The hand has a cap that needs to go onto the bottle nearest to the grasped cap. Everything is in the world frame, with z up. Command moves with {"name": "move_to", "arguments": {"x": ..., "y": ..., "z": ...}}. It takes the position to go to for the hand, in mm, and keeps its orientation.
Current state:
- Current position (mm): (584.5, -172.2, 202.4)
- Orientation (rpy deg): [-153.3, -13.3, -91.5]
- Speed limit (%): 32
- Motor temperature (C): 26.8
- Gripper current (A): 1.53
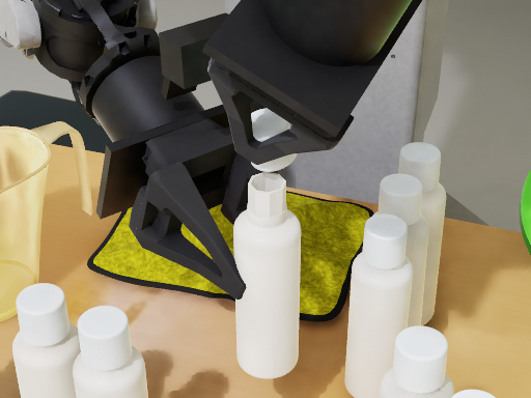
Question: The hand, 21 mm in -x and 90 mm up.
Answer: {"name": "move_to", "arguments": {"x": 563.5, "y": -172.2, "z": 292.4}}
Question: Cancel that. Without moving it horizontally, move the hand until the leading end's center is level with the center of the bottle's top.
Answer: {"name": "move_to", "arguments": {"x": 584.5, "y": -172.2, "z": 193.2}}
